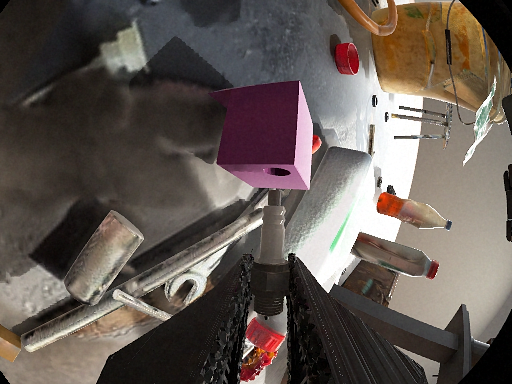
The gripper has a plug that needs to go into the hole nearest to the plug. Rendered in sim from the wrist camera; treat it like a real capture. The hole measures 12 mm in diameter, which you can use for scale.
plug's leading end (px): (274, 190)
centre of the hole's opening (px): (276, 172)
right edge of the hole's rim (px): (290, 173)
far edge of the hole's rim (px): (276, 175)
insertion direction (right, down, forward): [0.13, -0.97, 0.18]
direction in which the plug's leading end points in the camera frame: [0.05, -0.99, 0.10]
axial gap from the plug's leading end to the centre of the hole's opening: 0.74 cm
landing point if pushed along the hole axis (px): (276, 174)
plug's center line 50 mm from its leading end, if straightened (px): (260, 300)
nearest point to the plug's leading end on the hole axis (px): (275, 188)
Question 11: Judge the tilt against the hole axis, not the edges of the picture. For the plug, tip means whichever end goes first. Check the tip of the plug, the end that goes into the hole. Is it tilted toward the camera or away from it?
Toward the camera
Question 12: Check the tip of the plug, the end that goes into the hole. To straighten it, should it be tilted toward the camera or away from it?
Away from it
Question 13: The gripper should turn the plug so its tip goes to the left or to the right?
So the tip goes to the right.
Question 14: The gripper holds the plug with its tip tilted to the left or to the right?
The tip is tilted to the left.
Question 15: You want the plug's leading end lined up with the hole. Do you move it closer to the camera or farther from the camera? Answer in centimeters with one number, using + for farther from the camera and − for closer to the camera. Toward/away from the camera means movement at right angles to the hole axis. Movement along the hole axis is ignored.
-0.46
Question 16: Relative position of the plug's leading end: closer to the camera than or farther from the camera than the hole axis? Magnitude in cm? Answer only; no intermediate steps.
farther, 0.46 cm
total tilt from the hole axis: 7°
